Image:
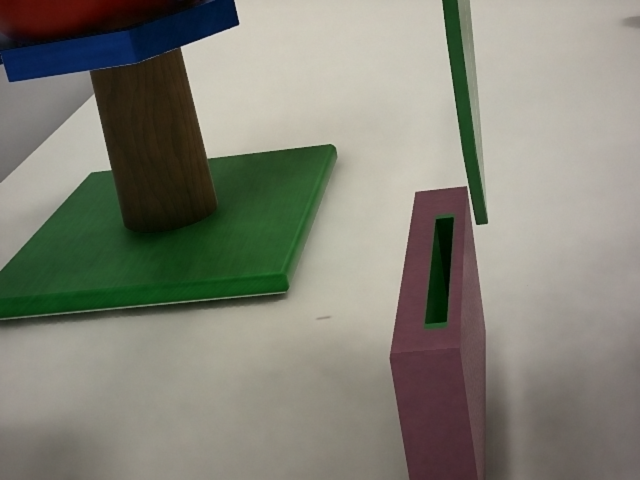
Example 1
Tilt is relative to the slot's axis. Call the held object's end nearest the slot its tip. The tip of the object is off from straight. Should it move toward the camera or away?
away

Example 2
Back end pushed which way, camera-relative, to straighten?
Toward the camera.

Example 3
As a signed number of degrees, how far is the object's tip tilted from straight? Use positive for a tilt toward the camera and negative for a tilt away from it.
+4°

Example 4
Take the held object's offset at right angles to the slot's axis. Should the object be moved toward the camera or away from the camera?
toward the camera

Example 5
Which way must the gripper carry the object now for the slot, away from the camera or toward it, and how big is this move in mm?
Toward the camera, 20.4 mm.

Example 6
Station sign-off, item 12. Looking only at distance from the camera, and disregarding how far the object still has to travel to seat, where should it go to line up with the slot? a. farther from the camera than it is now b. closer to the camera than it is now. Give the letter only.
b

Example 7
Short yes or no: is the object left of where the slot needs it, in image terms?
No

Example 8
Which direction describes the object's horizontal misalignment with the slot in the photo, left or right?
Right
